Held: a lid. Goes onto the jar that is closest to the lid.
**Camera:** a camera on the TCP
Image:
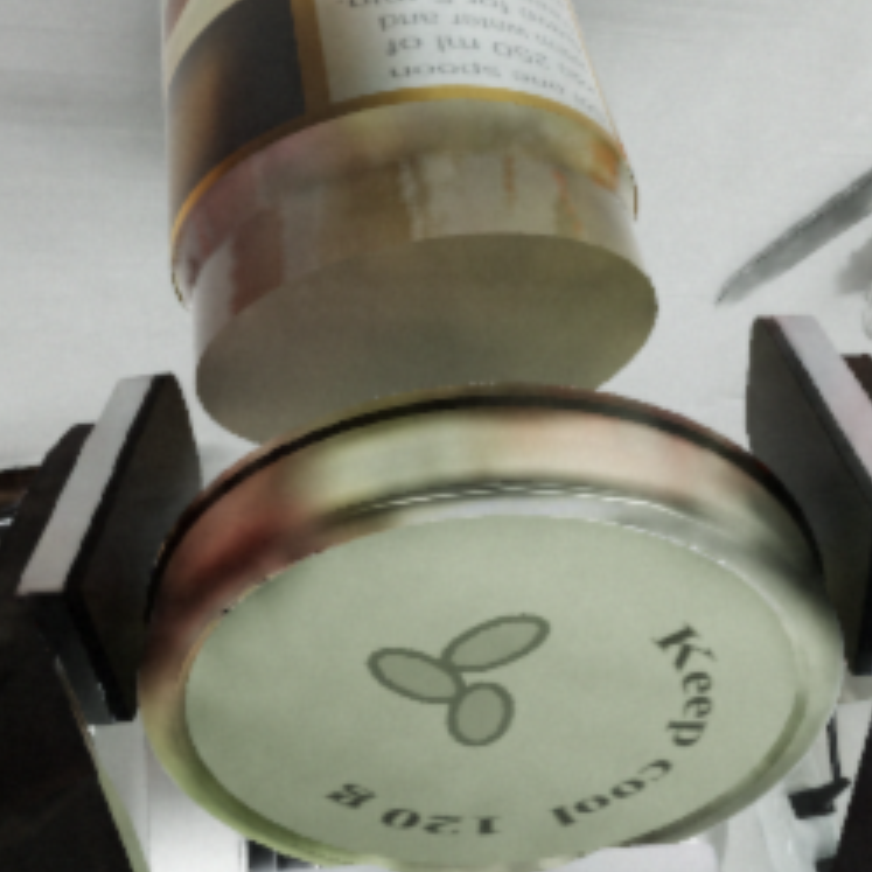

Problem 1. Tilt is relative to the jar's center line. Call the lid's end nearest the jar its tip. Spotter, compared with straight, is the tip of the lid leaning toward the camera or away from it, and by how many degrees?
Away from the camera, 24.1°
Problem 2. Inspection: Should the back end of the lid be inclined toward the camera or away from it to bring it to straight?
The back end should be inclined 24.1° away from the camera.
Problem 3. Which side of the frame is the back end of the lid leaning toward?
Left
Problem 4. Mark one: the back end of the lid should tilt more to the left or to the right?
right
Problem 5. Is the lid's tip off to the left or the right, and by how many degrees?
The right, 6.1°
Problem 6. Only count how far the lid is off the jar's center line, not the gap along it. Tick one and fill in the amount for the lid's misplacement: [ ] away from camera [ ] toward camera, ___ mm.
Toward camera, 12 mm
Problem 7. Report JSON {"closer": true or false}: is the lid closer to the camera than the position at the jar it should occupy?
{"closer": true}
